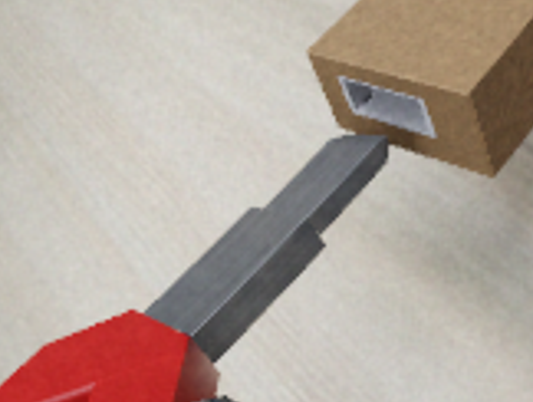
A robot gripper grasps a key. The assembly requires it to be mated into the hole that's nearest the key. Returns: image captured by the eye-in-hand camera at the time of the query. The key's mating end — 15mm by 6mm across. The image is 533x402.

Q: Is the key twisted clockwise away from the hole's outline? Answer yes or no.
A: No
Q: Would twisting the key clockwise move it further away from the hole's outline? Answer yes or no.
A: No
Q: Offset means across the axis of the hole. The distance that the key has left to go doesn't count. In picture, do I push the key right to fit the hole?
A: No
